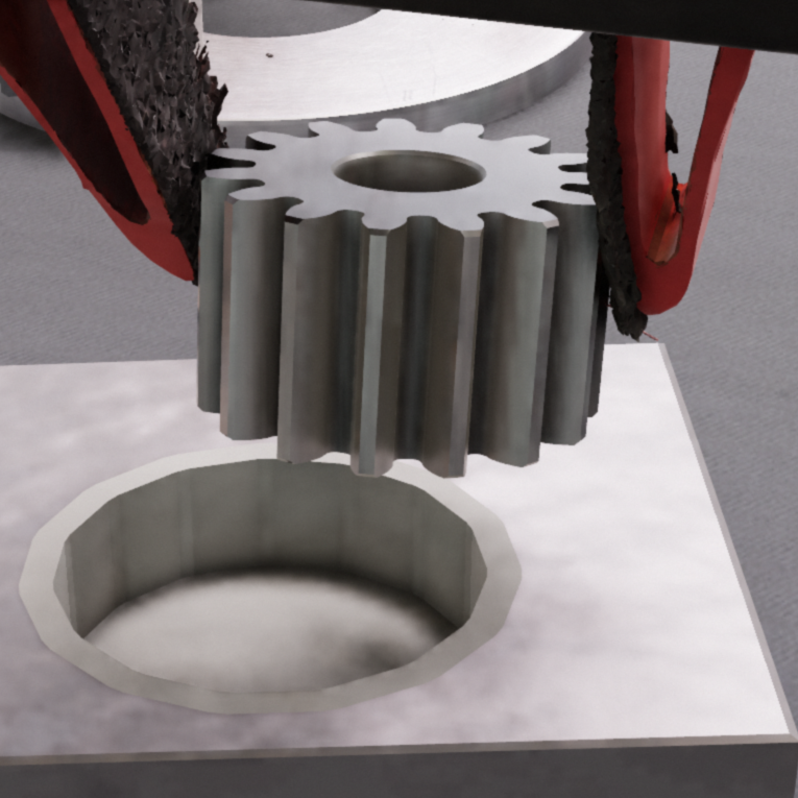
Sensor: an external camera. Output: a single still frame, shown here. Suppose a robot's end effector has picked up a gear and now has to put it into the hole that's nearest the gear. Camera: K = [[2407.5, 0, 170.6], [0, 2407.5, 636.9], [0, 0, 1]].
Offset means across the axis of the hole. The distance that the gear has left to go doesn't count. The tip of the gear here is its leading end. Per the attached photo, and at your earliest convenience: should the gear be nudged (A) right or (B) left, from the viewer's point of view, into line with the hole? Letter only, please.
B
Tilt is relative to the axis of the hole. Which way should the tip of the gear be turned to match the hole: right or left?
Right
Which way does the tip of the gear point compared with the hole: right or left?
Left
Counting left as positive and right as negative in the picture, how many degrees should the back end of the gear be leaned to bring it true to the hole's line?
3°
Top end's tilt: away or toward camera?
away
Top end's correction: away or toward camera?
toward
